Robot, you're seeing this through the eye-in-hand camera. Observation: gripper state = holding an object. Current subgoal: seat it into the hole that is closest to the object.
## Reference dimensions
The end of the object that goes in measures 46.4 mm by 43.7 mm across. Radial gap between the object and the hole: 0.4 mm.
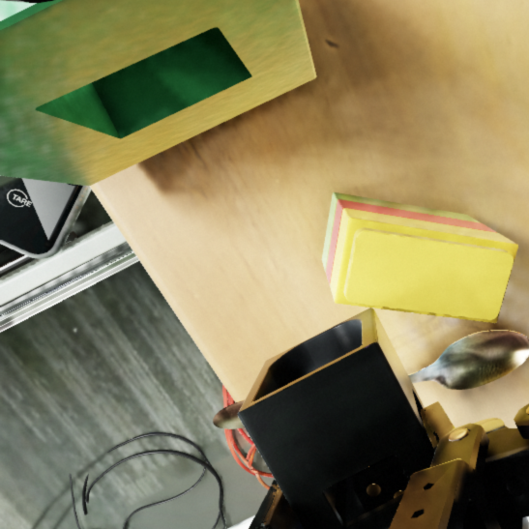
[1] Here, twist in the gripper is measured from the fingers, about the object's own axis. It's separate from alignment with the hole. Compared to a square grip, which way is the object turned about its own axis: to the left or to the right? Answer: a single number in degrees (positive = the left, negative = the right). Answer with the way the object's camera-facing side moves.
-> +2
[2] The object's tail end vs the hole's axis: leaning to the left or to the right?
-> right
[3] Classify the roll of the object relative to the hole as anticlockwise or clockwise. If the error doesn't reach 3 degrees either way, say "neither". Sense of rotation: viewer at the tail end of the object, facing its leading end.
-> neither
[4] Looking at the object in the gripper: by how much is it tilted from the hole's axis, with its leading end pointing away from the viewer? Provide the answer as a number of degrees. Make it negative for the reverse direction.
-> -2
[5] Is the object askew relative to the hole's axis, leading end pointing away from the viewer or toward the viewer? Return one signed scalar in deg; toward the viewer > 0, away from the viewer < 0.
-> +2
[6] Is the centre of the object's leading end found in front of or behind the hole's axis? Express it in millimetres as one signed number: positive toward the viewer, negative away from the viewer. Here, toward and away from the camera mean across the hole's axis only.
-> -13
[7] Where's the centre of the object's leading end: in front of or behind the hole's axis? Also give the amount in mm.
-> 13 mm behind
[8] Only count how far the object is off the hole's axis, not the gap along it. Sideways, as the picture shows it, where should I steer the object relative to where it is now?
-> Further left
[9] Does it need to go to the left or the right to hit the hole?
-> left
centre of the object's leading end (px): (312,353)
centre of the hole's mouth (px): (160,90)
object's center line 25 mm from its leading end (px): (349,420)
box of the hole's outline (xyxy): [33, 21, 252, 139]
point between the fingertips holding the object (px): (369,463)
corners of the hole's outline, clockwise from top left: (33,109), (214,21), (252,76), (121,139)
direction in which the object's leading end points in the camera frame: [-0.45, -0.87, -0.20]
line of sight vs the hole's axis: 72 degrees
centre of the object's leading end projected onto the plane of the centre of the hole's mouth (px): (185,97)
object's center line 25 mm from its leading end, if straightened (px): (346,422)
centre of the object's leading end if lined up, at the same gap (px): (300,369)
